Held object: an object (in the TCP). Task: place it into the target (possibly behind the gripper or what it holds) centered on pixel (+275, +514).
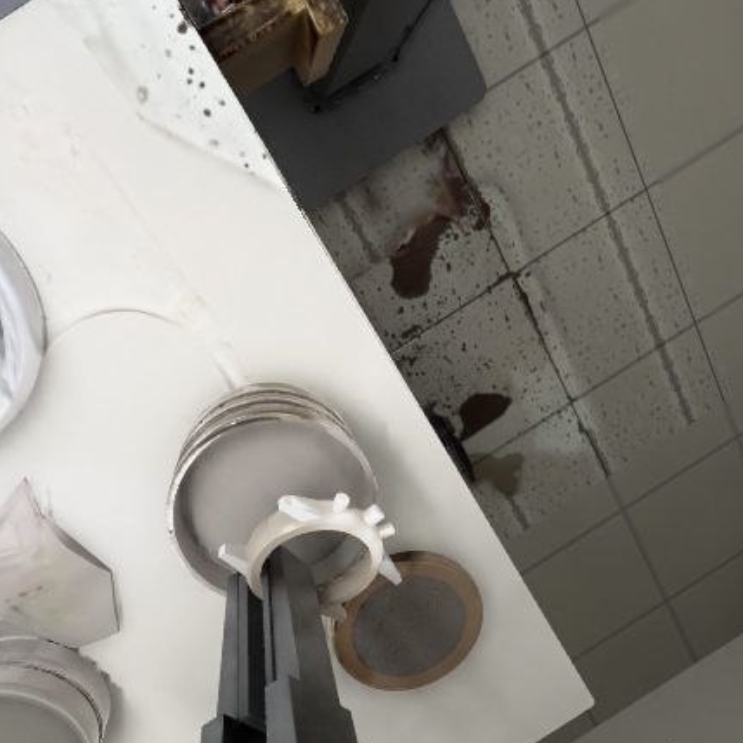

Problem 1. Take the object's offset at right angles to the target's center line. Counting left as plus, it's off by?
-10 mm
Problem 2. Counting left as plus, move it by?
10 mm
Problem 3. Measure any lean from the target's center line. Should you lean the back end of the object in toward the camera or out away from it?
toward
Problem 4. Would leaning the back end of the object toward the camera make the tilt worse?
No
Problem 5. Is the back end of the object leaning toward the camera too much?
No
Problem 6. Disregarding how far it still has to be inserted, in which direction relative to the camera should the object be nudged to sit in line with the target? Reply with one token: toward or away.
toward
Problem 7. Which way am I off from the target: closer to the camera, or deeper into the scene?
Deeper into the scene.
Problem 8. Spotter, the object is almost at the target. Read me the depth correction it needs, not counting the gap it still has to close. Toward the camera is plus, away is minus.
+4 mm
